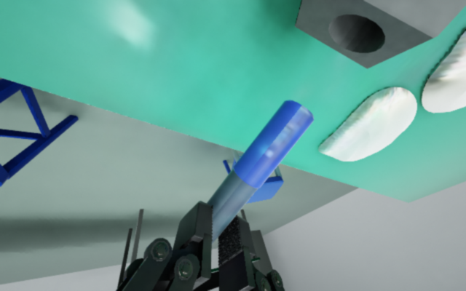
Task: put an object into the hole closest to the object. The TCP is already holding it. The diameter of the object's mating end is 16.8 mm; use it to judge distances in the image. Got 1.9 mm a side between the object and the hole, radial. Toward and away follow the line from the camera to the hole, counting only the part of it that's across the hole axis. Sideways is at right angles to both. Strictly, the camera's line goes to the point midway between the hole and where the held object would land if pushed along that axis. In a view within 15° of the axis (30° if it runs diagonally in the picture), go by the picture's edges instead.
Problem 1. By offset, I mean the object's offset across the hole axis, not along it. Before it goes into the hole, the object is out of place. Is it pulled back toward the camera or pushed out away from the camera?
Pushed out
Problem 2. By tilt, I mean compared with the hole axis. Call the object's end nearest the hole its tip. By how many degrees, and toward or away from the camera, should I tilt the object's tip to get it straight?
8.2 degrees, toward the camera.
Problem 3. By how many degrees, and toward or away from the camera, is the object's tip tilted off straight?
8.2 degrees, away from the camera.
